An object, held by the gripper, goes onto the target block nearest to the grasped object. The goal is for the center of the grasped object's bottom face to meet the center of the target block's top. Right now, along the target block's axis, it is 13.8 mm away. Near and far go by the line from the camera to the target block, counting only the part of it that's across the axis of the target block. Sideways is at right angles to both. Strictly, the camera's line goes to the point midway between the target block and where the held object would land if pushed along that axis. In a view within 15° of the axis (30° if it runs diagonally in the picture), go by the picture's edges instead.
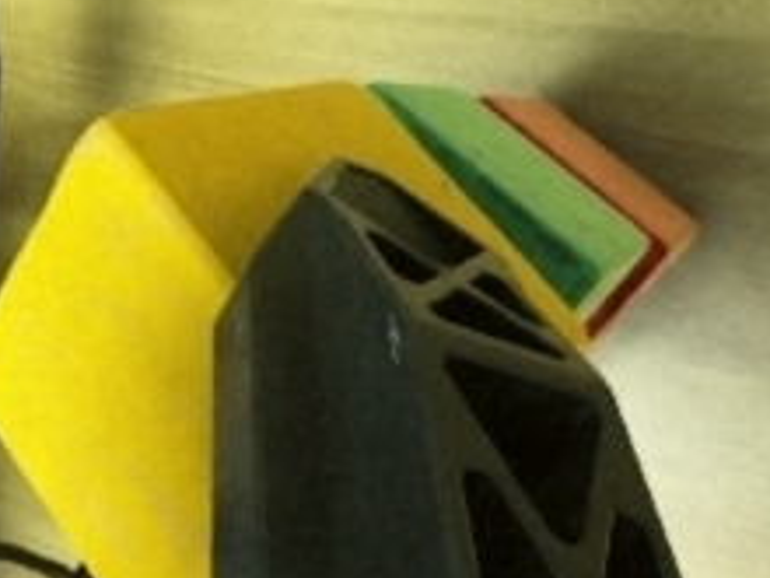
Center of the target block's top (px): (387, 290)
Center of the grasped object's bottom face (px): (376, 310)
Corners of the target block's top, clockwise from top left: (362, 74), (605, 273), (413, 498), (207, 303)
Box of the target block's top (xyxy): [207, 74, 605, 498]
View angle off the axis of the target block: 24°
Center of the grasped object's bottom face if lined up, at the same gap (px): (344, 306)
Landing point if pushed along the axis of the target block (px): (417, 293)

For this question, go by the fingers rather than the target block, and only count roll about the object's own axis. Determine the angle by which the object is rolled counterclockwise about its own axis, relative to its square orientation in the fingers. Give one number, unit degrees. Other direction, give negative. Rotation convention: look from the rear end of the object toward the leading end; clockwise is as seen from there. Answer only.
-5

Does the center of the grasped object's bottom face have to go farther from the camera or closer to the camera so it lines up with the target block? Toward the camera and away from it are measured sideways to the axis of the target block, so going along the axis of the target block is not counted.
Farther

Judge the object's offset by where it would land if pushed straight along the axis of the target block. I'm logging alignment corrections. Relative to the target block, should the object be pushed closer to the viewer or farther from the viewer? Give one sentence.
It should be pushed farther from the viewer.

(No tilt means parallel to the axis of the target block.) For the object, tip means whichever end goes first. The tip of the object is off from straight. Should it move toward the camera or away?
away

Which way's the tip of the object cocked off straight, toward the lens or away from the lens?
Toward

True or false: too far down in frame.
True

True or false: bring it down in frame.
False

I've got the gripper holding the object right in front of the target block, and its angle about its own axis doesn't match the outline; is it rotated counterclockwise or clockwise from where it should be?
It's rotated 6° clockwise from where it should be.

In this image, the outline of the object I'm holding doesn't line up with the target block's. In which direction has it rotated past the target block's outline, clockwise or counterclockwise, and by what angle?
Clockwise, 6°.
